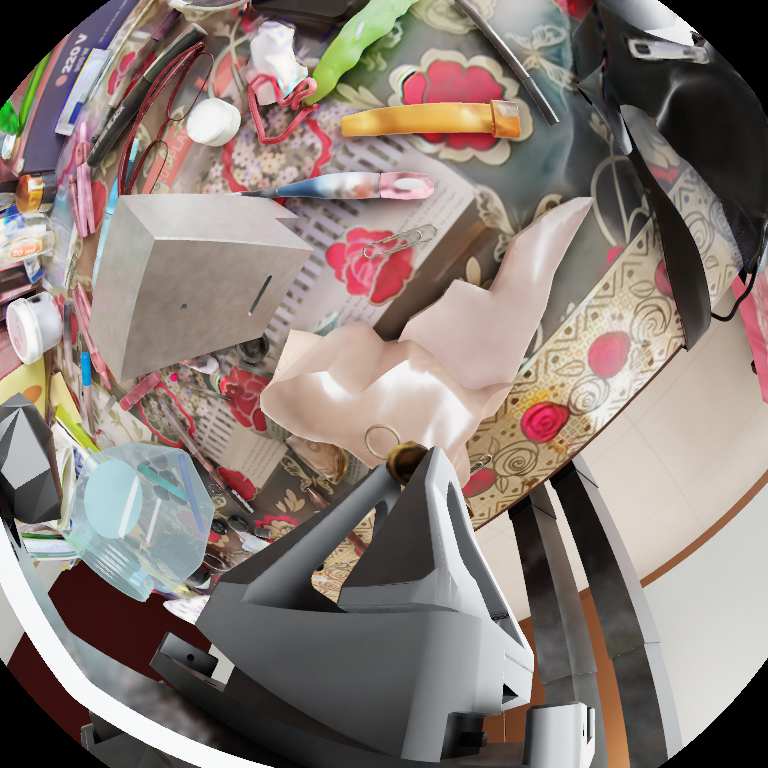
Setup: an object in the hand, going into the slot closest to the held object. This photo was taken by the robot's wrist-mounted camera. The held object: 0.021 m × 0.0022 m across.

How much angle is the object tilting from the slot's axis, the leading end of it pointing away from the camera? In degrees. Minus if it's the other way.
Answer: 3
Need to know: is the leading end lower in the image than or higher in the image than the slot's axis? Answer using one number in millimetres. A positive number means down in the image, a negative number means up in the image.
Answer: 9.2
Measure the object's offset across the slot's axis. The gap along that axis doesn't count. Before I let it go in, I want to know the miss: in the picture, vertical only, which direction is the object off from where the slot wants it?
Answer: Down
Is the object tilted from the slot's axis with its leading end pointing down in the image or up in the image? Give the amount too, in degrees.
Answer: 1° down
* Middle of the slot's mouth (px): (259, 296)
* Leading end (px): (368, 429)
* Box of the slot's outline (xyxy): [247, 275, 271, 316]
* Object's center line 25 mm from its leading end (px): (416, 470)
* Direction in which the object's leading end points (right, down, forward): [-0.76, -0.65, 0.09]
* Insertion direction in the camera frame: [-0.74, -0.67, 0.04]
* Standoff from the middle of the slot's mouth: 72.1 mm
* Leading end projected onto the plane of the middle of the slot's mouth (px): (244, 311)
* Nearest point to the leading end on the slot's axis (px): (384, 411)
